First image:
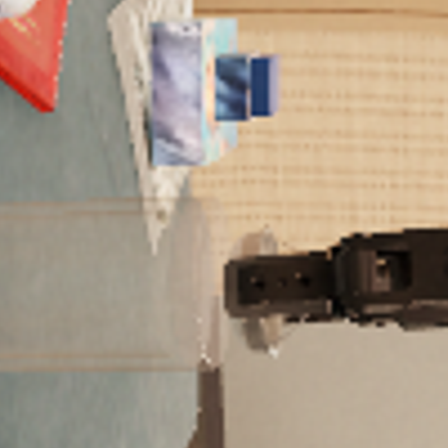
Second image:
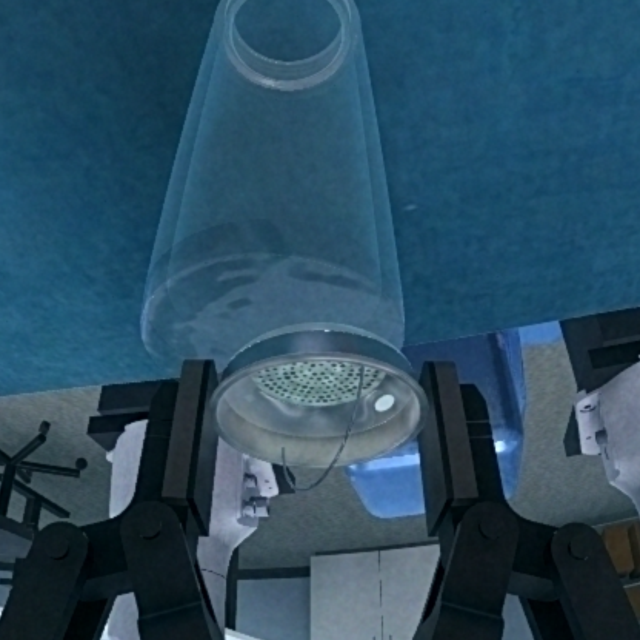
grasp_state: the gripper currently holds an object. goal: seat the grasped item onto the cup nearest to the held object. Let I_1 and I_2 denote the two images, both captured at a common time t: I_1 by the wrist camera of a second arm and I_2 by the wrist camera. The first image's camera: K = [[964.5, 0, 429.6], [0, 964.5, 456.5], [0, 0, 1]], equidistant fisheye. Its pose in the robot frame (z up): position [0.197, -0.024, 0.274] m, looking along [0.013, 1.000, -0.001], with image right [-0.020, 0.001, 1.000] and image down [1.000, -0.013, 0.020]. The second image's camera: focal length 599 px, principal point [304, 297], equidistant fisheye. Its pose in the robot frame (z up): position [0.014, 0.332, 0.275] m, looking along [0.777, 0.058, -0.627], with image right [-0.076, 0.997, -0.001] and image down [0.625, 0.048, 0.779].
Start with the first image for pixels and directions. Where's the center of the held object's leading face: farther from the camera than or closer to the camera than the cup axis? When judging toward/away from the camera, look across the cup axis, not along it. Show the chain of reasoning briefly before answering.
The first image: leading end at [234, 292], cup at [215, 282]
The second image: leading end at [317, 368], cup at [271, 344]
Let g be the gap along the axis, d the offset away from the first image's camera, and s the offset downward in the first image
s ≈ 4.0 mm
In the first image it looks 7.4 mm out along the axis: 0.97 g + 0.22 d = 7.4
In the second image it looks 11.7 mm across the axis (right is positive): 0.99 d + 0.15 s = 11.7
Solving: g = 5.1 mm, d = 11.2 mm
Answer: farther
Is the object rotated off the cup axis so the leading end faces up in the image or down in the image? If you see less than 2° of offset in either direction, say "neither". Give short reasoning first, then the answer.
Leading end at [234, 292]
10 mm back along its center line: [259, 291]
If it were straight, that would be at [259, 292]
The difference has a component of 1.3 px up in the image
At about 2.55 px/mm, that's 1.3 / 2.55 = 0.5 mm
Its tail end leans asin(0.5 / 10) = 3° that way, so its leading end points down in the image
Answer: down
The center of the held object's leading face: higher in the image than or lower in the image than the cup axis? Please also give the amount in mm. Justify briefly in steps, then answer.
Leading end at [234, 292], cup at [215, 282]
Gap along the axis ≈ 5.1 mm
Pushed straight on, it lands at [222, 293]
Its miss has a component of 10.3 px down in the image
Scale that way ≈ 2.58 px/mm
Offset = 10.3 / 2.58 = 4.0 mm
Answer: lower, 4.0 mm
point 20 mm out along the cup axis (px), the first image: [267, 282]
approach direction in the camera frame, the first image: [-1.00, -0.02, 0.00]
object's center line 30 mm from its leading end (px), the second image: [319, 479]
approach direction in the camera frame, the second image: [0.00, -0.78, 0.63]
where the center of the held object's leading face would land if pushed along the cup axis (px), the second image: [317, 351]
